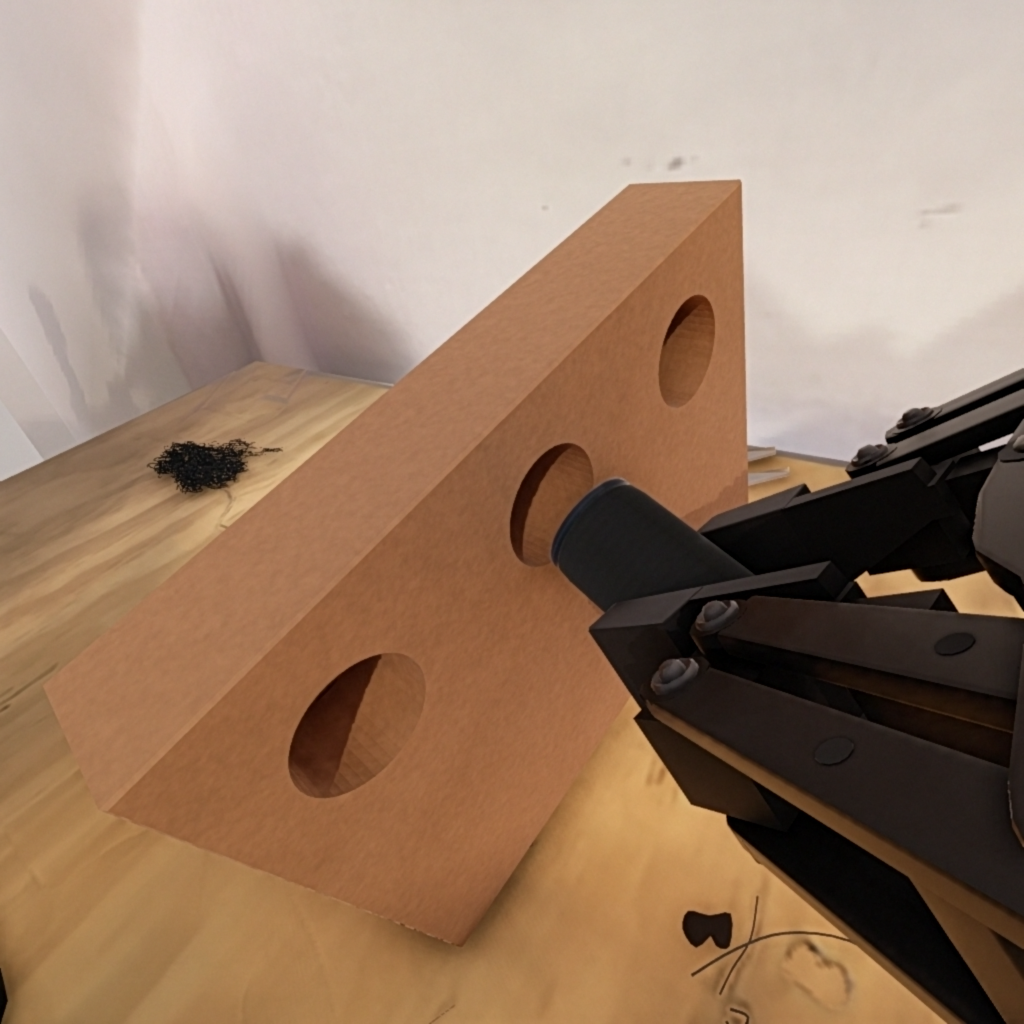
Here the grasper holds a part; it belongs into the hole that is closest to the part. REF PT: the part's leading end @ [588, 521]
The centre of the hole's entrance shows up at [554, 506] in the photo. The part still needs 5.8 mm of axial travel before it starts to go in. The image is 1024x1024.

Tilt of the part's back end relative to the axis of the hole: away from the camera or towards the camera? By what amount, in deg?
away, 9.3 degrees

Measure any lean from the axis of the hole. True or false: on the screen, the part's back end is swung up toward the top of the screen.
False

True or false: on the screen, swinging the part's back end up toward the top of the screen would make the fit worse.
False

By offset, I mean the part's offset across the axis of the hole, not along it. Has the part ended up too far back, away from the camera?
Yes

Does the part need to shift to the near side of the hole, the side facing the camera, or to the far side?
near
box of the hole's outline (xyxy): [509, 443, 593, 567]
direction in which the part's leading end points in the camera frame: [-0.67, -0.59, 0.45]
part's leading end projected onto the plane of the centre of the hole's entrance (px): [562, 511]
